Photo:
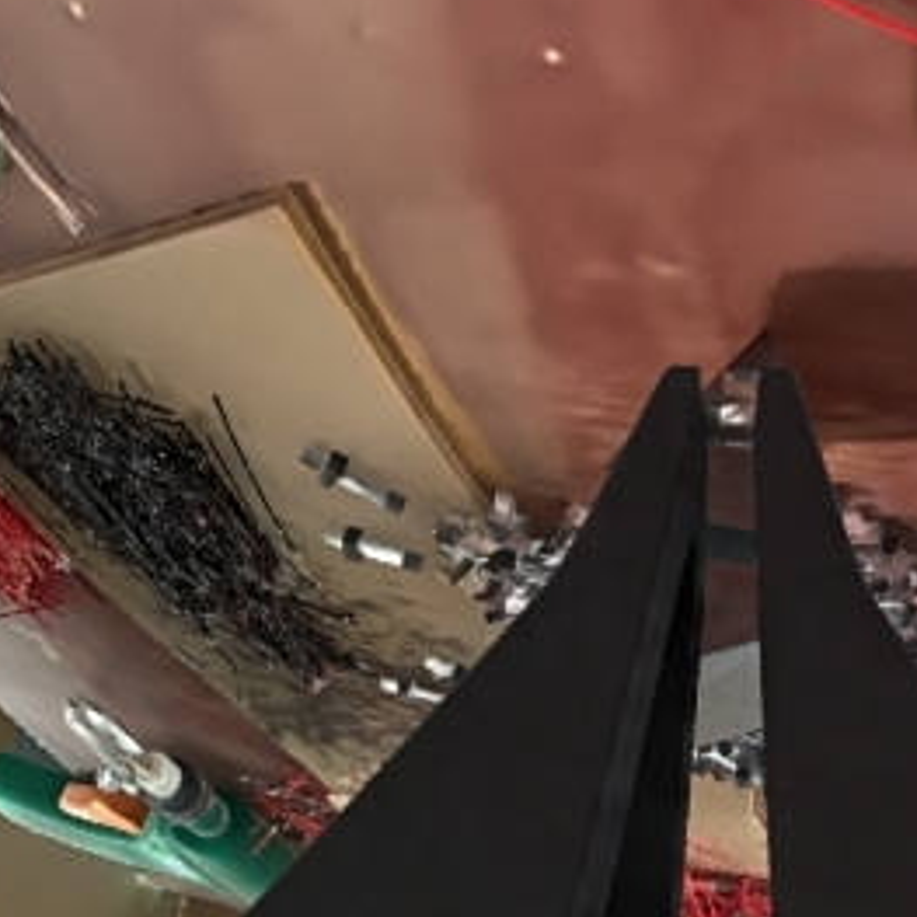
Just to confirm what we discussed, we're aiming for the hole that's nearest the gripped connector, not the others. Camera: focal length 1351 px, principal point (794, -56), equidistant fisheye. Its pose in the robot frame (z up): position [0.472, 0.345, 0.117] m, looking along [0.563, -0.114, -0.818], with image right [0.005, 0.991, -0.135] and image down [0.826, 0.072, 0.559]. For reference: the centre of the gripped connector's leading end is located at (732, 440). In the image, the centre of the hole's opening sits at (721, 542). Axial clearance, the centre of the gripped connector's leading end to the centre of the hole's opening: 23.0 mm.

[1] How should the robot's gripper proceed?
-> Tilt the gripped connector's back end 18 degrees away from the camera, pivoting on its leading end. Turn it 10 degrees clockwise, as seen from its back end. Then slide it straight in.
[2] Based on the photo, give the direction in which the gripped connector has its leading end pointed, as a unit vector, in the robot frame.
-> [0.94, -0.14, -0.30]
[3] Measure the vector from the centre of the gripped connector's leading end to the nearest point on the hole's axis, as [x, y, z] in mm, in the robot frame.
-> [0.0, 0.1, -0.2]
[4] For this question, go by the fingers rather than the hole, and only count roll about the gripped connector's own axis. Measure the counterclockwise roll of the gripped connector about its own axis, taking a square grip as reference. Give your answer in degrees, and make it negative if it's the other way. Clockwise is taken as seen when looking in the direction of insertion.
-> 0
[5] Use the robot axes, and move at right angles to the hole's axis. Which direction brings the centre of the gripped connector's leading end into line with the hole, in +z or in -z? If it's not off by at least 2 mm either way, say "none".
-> none
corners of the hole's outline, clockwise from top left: (690, 519), (759, 531), (752, 566), (682, 553)
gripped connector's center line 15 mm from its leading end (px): (739, 398)
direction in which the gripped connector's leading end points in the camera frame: [-0.09, 0.60, 0.80]
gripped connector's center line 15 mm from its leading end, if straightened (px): (742, 357)
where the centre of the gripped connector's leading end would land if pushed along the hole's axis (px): (719, 543)
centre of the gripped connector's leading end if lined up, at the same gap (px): (733, 439)
